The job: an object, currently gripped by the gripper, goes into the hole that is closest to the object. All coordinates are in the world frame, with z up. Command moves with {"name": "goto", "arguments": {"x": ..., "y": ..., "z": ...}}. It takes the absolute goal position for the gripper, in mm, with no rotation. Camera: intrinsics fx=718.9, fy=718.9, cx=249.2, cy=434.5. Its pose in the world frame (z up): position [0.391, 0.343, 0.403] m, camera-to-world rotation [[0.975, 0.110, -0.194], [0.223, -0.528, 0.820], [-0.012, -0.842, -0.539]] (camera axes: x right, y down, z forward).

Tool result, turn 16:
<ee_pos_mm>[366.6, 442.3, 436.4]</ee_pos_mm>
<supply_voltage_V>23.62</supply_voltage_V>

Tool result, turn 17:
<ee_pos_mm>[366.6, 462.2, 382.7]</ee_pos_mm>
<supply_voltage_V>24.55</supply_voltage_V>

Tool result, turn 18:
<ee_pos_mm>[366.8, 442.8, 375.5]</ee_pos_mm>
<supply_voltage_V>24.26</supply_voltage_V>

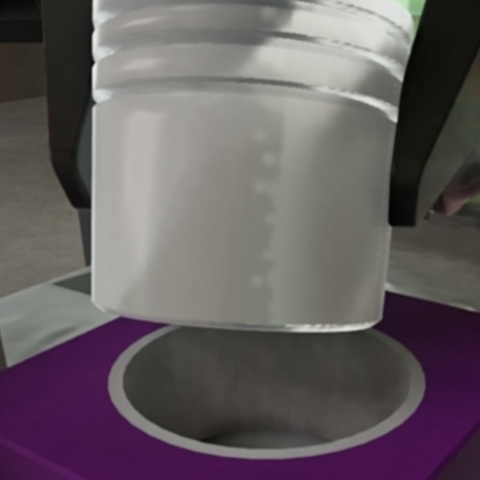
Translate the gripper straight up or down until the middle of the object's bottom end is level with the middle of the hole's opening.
{"name": "goto", "arguments": {"x": 366.8, "y": 442.8, "z": 366.5}}
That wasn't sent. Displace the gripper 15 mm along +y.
{"name": "goto", "arguments": {"x": 366.8, "y": 457.8, "z": 375.5}}
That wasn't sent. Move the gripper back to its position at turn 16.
{"name": "goto", "arguments": {"x": 366.6, "y": 442.3, "z": 436.4}}
